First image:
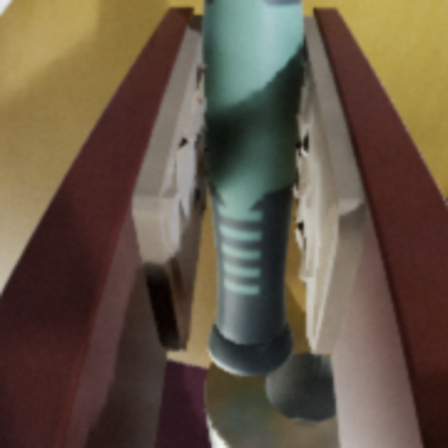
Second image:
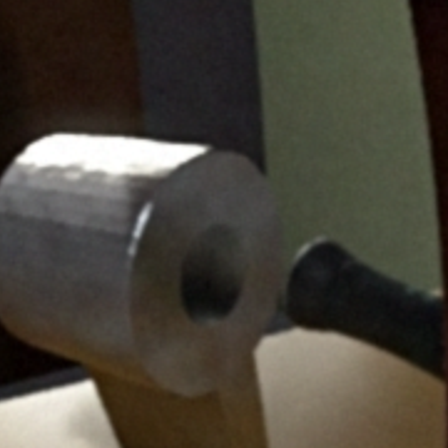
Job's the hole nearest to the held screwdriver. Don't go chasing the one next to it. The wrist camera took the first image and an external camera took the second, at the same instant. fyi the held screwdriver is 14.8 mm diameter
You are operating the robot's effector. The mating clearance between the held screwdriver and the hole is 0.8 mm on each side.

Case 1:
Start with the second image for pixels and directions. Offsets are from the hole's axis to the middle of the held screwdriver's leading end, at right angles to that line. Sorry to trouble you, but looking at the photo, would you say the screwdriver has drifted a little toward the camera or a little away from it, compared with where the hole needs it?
away
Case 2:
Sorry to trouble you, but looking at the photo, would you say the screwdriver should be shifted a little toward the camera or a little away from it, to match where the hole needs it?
toward
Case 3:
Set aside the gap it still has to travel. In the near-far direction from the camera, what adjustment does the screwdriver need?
Move it nearer the camera.
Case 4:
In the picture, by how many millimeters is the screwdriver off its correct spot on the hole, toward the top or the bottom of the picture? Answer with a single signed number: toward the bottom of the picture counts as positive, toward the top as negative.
-2.6 mm
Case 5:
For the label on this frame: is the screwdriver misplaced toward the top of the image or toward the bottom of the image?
Top
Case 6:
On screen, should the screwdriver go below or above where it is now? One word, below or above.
below
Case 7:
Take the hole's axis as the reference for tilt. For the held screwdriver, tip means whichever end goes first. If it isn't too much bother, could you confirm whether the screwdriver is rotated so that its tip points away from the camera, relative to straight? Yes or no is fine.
No
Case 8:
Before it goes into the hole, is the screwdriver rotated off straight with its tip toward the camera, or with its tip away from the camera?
It's rotated with its tip toward the camera.
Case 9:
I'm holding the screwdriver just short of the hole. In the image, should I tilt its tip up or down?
Down
